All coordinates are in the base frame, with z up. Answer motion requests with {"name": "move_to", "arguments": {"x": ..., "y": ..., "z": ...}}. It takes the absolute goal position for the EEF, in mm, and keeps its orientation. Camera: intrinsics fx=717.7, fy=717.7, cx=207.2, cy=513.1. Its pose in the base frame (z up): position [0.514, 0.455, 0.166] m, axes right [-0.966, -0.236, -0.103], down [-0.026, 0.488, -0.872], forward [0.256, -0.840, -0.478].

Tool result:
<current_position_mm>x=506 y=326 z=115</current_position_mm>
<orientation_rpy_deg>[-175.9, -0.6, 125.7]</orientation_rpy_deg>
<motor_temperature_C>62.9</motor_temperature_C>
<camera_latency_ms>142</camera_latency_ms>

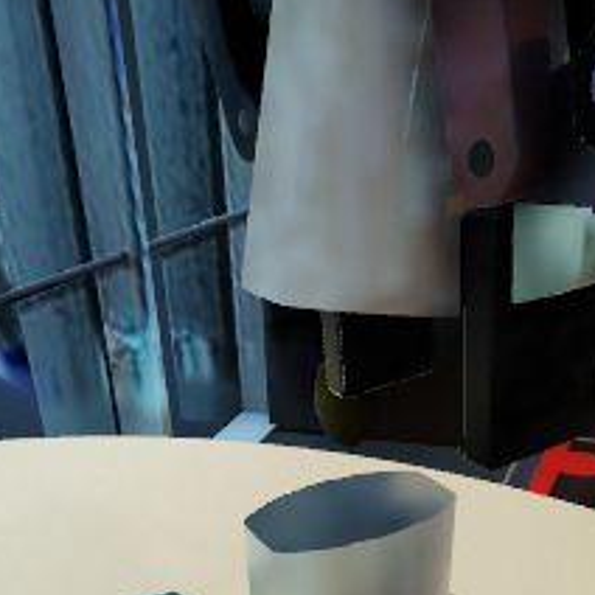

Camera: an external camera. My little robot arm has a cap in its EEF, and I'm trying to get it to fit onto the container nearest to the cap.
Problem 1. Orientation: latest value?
[-175.9, -0.6, 125.7]

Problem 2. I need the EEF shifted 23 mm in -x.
{"name": "move_to", "arguments": {"x": 483, "y": 326, "z": 115}}

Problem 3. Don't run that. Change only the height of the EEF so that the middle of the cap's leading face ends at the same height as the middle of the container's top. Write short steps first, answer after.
Now at x=506 y=326 z=115
Move by x=0 y=0 z=-38
x: 506 + 0 = 506
y: 326 + 0 = 326
z: 115 - 38 = 77
=> {"name": "move_to", "arguments": {"x": 506, "y": 326, "z": 77}}
